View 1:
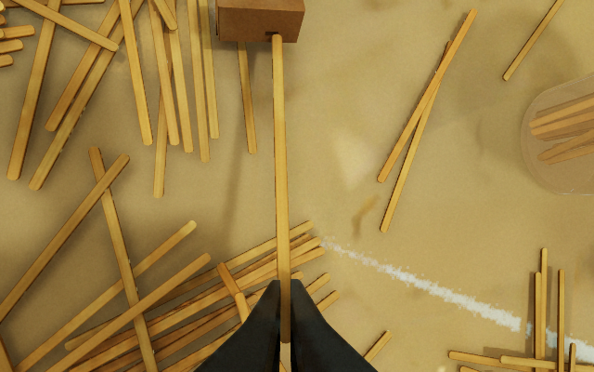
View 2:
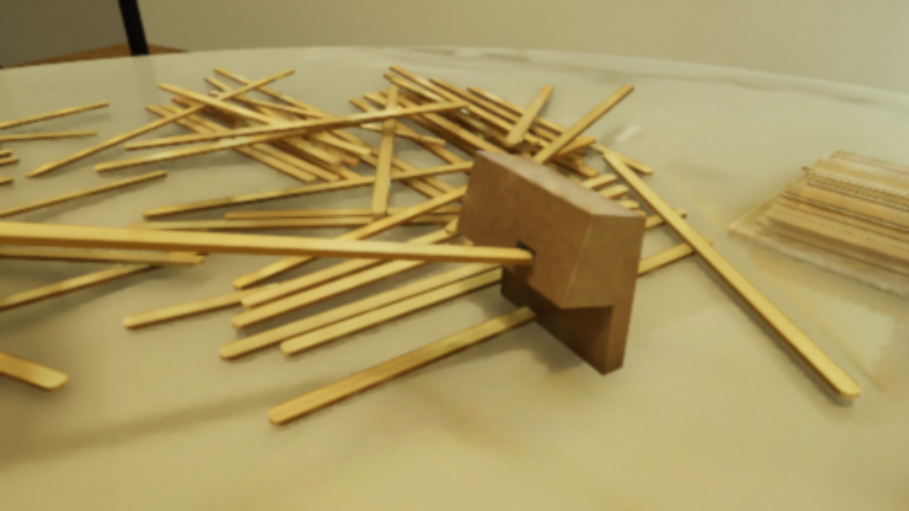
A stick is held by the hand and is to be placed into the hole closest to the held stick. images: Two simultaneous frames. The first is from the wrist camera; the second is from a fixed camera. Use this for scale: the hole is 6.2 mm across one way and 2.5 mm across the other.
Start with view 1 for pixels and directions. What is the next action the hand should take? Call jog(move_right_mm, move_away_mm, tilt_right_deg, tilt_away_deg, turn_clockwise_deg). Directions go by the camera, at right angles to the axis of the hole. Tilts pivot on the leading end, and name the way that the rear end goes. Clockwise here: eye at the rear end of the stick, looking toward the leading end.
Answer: jog(-2.4, -0.8, 6, 1, 0)
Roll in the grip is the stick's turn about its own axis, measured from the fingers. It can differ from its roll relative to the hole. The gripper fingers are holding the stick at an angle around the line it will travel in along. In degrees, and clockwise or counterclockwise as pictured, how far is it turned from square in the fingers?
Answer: 10 degrees, clockwise
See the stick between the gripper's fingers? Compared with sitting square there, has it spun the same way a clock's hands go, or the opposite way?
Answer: It has spun the same way as a clock's hands, by 10°.
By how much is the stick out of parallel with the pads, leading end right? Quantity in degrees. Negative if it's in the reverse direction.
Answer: -2
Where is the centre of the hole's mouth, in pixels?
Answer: (271, 33)
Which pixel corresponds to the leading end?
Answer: (276, 35)
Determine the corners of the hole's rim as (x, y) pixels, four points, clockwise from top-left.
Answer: (265, 31), (278, 31), (277, 35), (264, 35)
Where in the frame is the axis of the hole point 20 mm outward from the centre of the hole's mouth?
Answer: (277, 68)
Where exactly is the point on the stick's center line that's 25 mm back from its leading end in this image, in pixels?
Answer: (278, 79)
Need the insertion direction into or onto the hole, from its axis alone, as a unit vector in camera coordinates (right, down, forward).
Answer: [-0.16, -0.94, 0.31]
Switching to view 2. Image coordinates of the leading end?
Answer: (529, 257)
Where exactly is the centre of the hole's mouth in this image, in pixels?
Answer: (525, 251)
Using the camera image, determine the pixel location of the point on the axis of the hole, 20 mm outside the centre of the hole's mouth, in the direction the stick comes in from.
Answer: (443, 250)
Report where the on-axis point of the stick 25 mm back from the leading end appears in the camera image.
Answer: (416, 251)
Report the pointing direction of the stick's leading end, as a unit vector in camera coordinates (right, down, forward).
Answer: [0.87, 0.04, 0.49]
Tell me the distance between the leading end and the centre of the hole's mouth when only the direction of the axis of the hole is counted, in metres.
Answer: 0.0008 m
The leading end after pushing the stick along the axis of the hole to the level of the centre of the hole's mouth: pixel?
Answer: (532, 257)
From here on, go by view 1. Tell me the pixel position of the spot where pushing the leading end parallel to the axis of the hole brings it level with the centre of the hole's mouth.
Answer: (276, 34)
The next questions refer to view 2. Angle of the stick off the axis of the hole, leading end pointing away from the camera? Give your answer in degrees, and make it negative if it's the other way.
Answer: -6
